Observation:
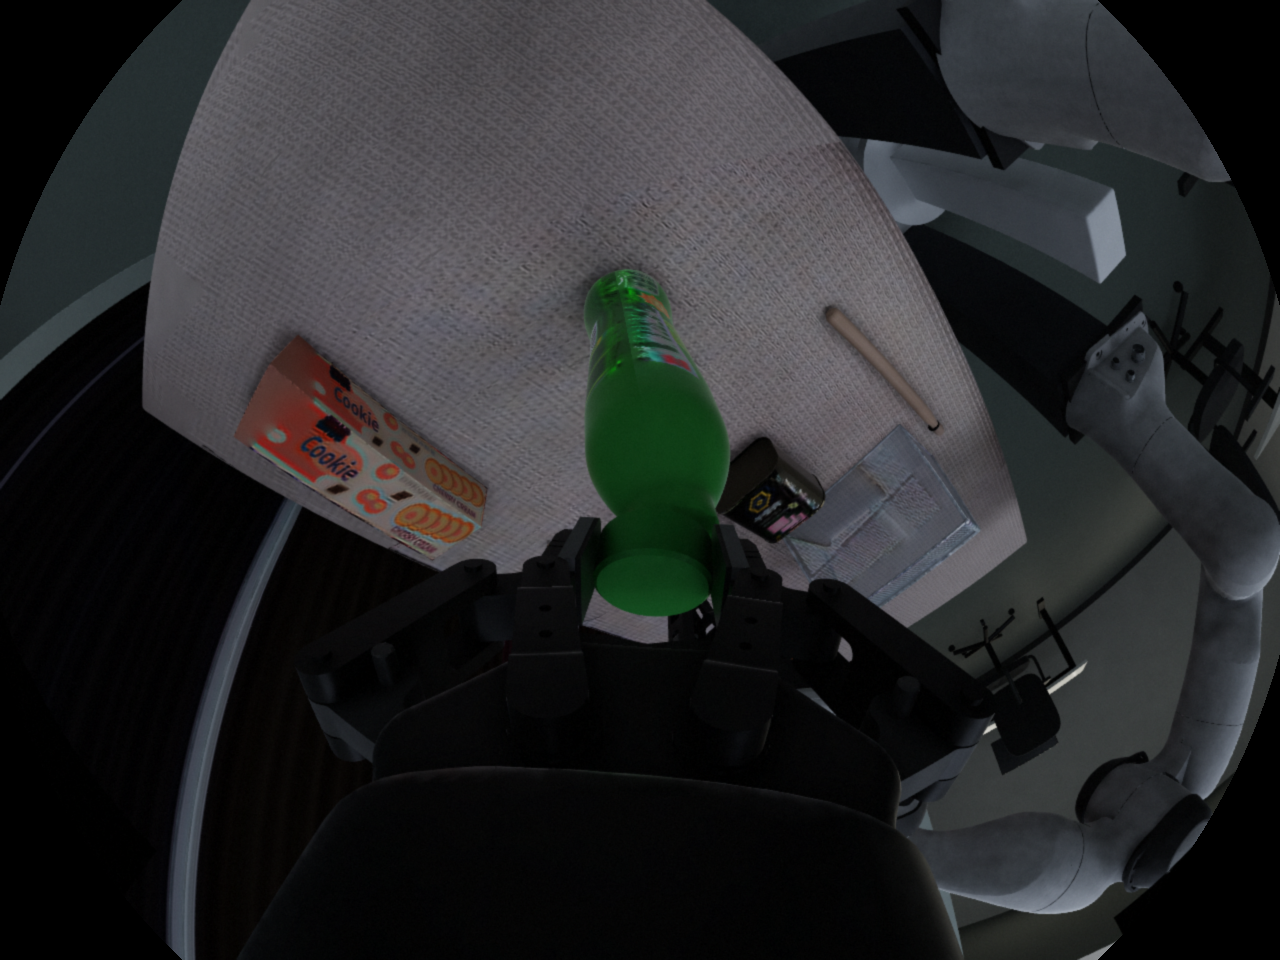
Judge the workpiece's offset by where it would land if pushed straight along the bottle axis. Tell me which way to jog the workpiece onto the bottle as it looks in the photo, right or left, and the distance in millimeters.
Right, 8.0 millimeters

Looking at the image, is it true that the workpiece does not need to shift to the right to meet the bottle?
No

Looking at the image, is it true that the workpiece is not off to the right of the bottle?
Yes

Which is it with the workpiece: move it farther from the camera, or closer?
Move it farther from the camera, 5.2 mm.

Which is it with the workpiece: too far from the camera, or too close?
Too close to the camera, 5.2 mm.

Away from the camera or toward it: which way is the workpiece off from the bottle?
toward

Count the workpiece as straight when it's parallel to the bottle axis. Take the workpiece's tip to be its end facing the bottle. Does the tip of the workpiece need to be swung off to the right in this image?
No.

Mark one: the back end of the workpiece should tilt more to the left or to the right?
right
